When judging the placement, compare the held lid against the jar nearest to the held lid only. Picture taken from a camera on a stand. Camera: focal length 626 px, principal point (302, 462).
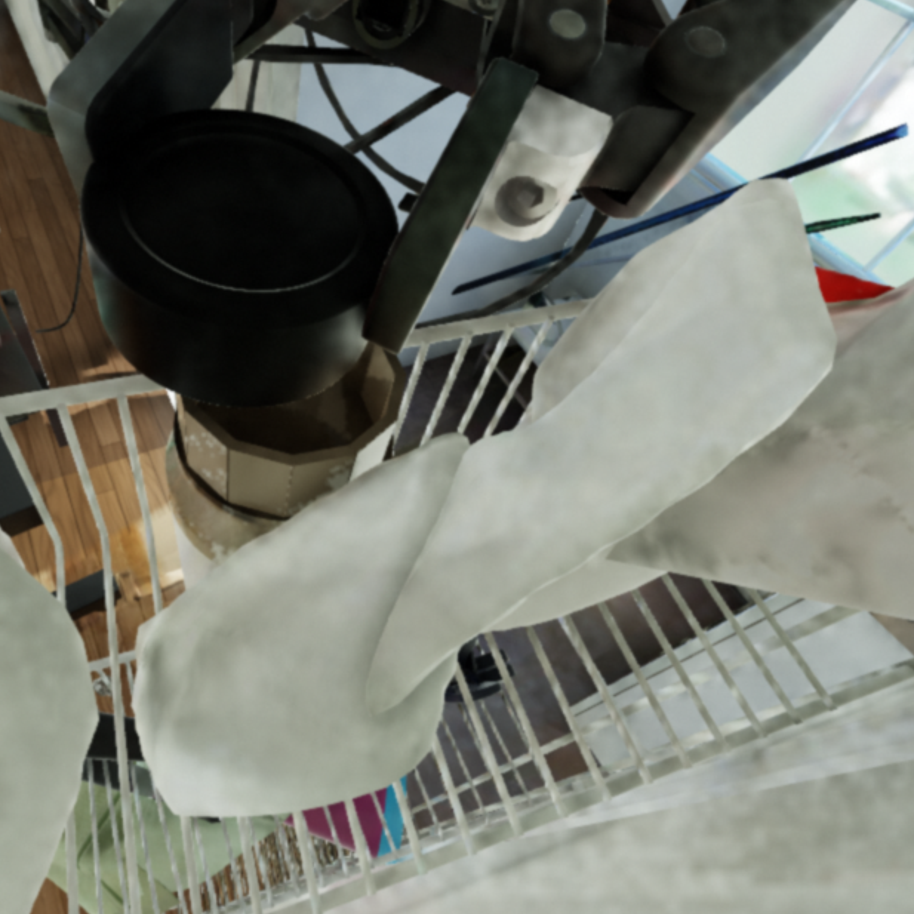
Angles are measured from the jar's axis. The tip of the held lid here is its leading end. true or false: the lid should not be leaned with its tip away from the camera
true
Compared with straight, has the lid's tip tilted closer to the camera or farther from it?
Farther from the camera.
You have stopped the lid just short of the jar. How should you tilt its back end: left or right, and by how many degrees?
Left, 4°
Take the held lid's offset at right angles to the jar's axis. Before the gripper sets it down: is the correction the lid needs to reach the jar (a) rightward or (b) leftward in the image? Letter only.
a
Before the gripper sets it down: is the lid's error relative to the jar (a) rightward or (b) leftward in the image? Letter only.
b
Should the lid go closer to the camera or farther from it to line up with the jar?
Closer
